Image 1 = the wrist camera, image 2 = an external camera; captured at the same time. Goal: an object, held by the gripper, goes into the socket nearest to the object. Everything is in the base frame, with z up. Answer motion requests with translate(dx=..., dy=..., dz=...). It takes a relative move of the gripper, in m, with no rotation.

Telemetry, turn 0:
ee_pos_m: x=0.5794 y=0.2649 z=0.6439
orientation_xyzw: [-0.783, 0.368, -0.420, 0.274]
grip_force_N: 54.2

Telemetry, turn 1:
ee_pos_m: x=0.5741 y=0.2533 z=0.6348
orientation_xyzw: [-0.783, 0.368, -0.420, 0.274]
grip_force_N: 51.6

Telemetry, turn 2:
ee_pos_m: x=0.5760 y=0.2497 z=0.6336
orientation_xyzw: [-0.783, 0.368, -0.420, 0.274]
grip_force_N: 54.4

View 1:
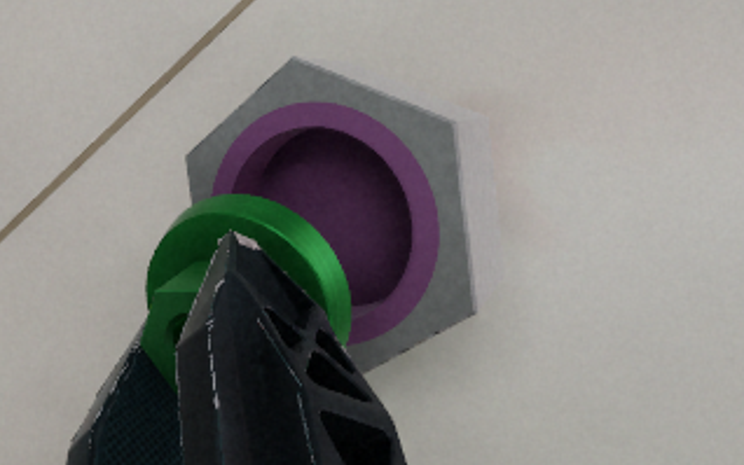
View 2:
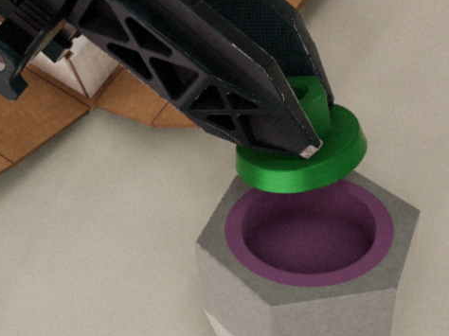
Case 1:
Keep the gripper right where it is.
translate(dx=0.0000, dy=0.0000, dz=0.0000)
